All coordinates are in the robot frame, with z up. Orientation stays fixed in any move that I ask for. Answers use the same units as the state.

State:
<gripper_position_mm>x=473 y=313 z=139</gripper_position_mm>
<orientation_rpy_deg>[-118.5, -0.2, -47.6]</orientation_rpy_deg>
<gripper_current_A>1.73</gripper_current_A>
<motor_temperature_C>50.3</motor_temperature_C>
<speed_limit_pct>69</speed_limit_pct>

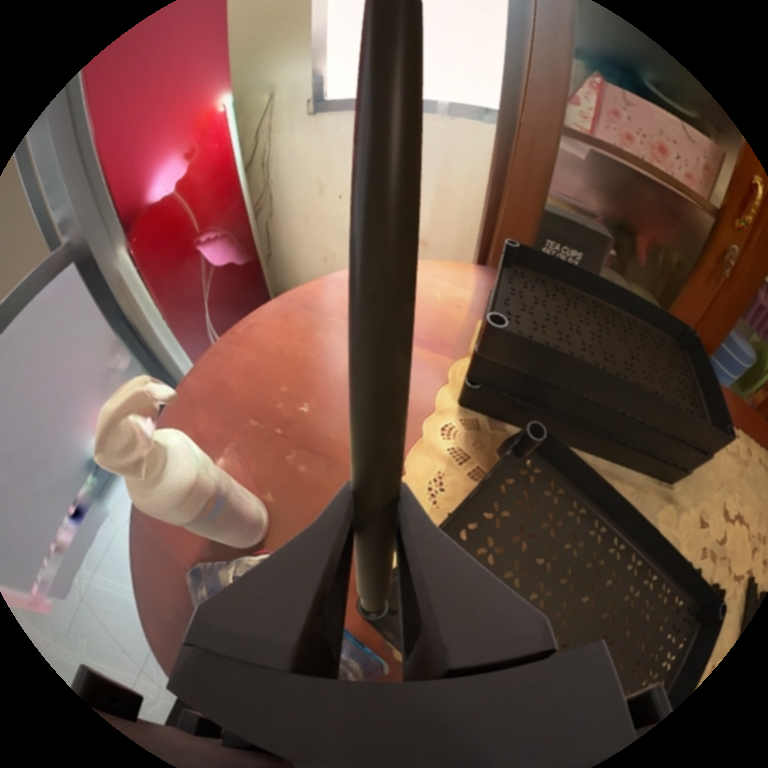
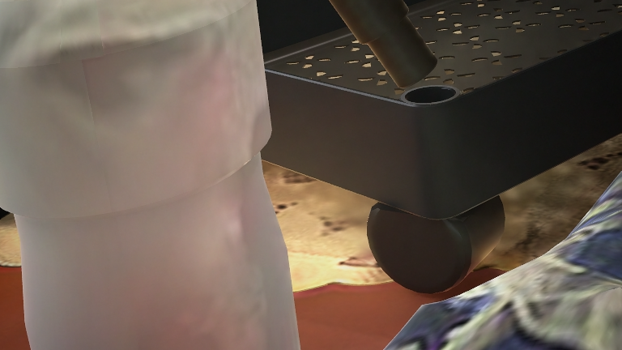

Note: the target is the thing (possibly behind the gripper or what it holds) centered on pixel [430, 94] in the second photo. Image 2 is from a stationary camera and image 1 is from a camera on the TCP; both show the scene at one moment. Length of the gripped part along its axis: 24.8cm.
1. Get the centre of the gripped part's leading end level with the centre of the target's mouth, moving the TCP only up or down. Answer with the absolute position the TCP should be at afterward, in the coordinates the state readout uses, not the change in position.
x=473 y=313 z=133
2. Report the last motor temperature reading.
50.3 C
